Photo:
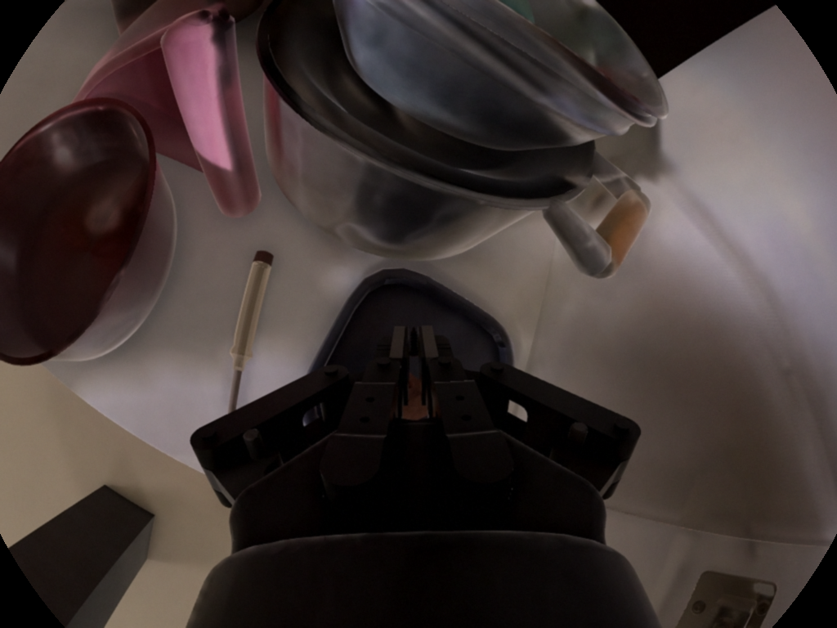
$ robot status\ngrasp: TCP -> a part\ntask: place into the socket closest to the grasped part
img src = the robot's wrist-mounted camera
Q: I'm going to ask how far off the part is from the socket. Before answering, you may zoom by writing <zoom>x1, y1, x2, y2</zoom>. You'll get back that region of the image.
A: <zoom>370, 320, 470, 420</zoom>
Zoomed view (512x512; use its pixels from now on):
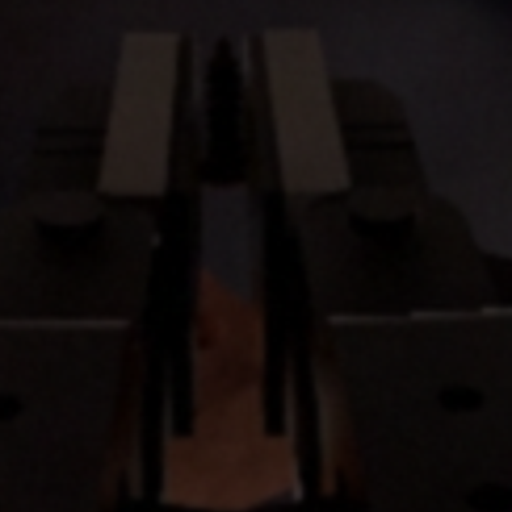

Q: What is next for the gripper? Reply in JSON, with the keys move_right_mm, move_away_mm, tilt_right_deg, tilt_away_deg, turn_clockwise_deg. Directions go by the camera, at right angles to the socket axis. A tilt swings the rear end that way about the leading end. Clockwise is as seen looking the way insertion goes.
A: {"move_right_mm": -3.2, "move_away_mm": -2.7, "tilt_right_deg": 1, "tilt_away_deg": -15, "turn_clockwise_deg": 0}

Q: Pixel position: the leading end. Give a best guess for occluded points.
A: [225, 183]

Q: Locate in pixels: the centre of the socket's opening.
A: [193, 329]

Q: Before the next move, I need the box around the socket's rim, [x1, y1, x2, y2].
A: [159, 310, 228, 350]

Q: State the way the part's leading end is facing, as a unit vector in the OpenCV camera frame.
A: [0.01, 0.99, 0.15]

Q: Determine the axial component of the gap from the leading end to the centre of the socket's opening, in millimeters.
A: 15.7 mm

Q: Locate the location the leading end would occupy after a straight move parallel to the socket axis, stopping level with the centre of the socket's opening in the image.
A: [225, 314]
